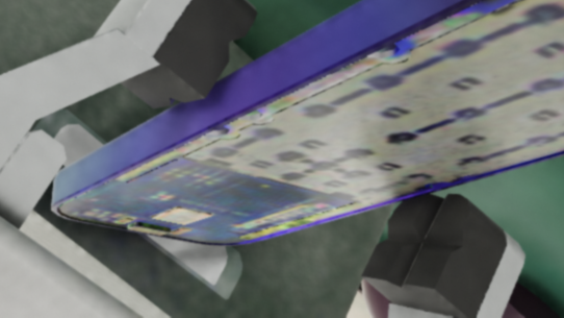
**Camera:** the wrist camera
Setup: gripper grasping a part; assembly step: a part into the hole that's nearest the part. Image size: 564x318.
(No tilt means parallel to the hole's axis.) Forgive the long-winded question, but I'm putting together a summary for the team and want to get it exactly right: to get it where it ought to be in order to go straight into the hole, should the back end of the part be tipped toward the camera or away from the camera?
Toward
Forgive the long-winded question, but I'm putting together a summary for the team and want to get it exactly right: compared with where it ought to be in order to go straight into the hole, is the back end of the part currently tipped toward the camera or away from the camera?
Away
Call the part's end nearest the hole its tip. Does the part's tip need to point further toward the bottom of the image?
No
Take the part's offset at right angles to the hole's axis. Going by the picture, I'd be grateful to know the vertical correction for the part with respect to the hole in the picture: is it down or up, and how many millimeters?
Up, 2.3 mm
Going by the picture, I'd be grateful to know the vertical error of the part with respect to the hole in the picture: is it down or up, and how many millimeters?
Down, 2.3 mm
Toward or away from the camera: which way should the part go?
Away from the camera
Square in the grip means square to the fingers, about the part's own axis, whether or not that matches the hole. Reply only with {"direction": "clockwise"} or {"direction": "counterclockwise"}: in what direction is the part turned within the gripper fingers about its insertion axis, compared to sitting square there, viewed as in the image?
{"direction": "counterclockwise"}
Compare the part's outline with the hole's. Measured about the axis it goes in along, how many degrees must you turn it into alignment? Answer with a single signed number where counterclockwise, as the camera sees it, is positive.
-27 degrees
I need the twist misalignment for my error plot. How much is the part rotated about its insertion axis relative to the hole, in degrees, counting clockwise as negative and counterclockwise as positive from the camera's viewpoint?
27°
